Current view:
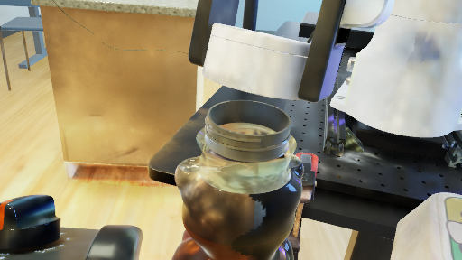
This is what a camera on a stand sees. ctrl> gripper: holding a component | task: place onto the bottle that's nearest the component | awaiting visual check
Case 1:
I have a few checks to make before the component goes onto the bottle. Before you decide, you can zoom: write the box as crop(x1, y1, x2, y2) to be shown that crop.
crop(170, 0, 360, 190)
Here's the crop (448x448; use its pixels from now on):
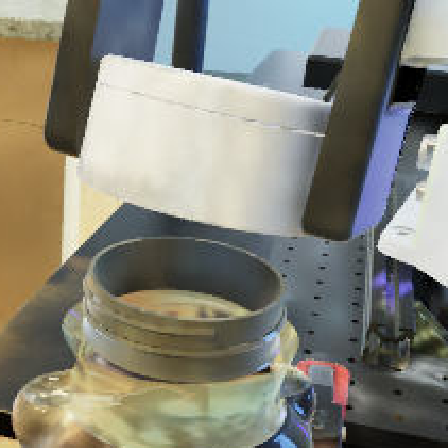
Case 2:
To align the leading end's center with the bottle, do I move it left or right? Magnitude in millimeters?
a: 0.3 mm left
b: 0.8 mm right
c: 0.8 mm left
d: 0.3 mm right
c
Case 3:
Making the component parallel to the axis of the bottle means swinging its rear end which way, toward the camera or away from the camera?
toward
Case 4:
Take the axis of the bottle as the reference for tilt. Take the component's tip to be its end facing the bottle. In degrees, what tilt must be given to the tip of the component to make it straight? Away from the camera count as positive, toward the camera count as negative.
+11°
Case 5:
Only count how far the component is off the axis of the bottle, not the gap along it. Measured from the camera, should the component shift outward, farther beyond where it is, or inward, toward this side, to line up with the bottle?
Inward
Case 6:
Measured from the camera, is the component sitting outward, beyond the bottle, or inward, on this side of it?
Outward
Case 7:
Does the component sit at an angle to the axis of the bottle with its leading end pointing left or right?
left
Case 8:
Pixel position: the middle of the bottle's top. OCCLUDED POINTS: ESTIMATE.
(187, 274)
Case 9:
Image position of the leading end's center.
(200, 200)
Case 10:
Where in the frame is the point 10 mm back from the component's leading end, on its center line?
(214, 138)
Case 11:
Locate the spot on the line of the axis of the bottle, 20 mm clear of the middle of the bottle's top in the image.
(199, 158)
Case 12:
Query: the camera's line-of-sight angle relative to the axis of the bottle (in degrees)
66
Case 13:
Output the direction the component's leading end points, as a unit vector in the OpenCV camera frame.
[-0.21, 0.94, 0.28]
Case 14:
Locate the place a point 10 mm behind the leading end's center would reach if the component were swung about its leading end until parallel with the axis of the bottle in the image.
(207, 139)
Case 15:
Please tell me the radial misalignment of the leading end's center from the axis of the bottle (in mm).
1.6
